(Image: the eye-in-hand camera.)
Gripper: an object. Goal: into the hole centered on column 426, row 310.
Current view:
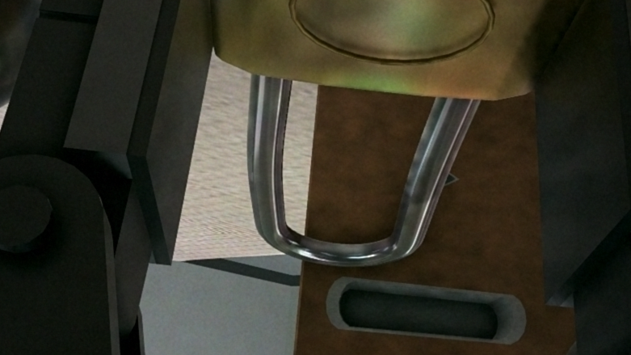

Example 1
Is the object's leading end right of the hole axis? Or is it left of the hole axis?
left
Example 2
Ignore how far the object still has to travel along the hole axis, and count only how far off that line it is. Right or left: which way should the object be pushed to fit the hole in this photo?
It should be pushed to the right.
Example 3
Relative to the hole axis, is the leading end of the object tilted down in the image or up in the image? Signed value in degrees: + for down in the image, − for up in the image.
13
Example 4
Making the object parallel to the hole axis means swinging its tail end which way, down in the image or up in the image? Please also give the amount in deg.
down, 13°
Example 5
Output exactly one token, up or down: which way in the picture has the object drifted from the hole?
up
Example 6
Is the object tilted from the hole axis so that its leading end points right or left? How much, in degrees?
left, 3°
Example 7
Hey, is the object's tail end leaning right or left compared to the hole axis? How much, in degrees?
right, 3°
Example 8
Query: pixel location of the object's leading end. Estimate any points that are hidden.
[334, 259]
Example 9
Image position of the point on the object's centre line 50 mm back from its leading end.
[362, 128]
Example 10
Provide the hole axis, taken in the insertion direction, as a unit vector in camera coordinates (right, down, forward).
[-0.02, 0.21, 0.98]
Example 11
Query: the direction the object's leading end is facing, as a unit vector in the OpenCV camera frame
[-0.06, 0.42, 0.90]
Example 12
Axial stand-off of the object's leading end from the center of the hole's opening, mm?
Hard to tell from nearly end-on: about 0 to 8 mm. A side view would settle it.
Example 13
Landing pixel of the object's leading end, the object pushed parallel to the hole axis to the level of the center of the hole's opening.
[333, 264]
